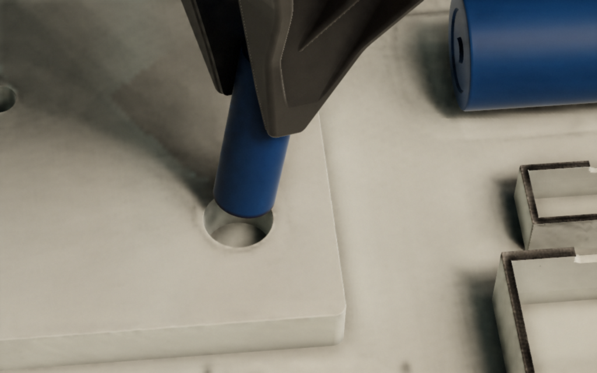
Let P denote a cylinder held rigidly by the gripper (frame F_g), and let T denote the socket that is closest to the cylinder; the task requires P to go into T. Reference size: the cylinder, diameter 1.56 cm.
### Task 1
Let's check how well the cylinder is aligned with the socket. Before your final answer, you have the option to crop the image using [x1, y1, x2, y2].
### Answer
[150, 50, 350, 250]
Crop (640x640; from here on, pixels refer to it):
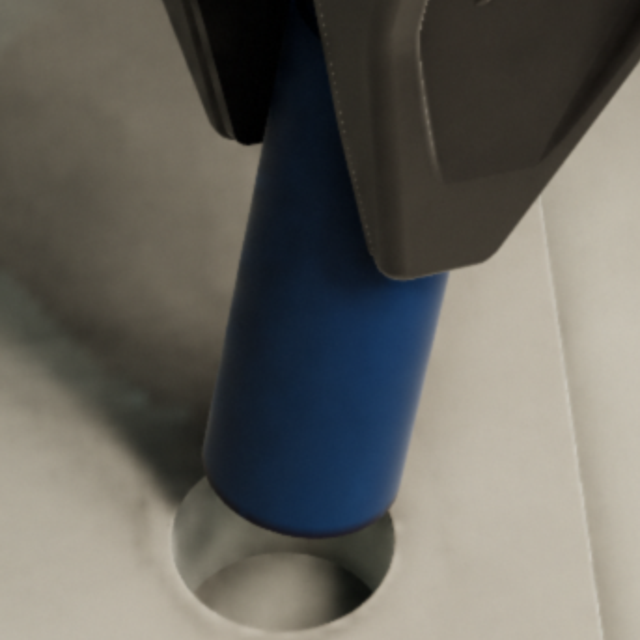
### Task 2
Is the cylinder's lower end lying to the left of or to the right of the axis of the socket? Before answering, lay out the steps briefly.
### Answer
Lower end at (300, 469), socket at (282, 539)
Gap along the axis ≈ 5.2 mm
Pushed straight in, it lands at (300, 509)
Its miss has a component of 18.0 px right
Scale that way ≈ 12.81 px/mm
Offset = 18.0 / 12.81 = 1.4 mm
Final answer: Right
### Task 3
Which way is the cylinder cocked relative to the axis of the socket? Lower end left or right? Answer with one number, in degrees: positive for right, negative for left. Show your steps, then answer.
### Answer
Lower end at (300, 469)
20 mm back along its center line: (340, 285)
If it were straight, that would be at (300, 309)
The difference has a component of 39.7 px right
At about 13.34 px/mm, that's 39.7 / 13.34 = 3.0 mm
Its top leans asin(3.0 / 20) = 9° that way, so its lower end points left
Final answer: -9
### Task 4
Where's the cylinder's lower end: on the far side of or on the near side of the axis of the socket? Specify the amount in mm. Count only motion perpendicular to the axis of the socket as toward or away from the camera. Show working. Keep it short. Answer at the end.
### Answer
Lower end at (300, 469), socket at (282, 539)
Gap along the axis ≈ 5.2 mm
Pushed straight in, it lands at (300, 509)
Its miss has a component of 29.3 px to the far side
Scale that way ≈ 10.32 px/mm
Offset = 29.3 / 10.32 = 2.8 mm
Final answer: 2.8 mm to the far side
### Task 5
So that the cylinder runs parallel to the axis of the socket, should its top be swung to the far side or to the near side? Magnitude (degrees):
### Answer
8° to the near side
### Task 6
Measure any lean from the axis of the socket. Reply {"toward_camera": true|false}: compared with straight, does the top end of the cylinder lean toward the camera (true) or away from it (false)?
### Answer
{"toward_camera": false}
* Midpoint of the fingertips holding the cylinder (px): (353, 202)
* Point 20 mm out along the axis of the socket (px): (282, 382)
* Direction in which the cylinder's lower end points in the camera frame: [-0.17, 0.70, 0.70]
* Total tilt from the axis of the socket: 11°
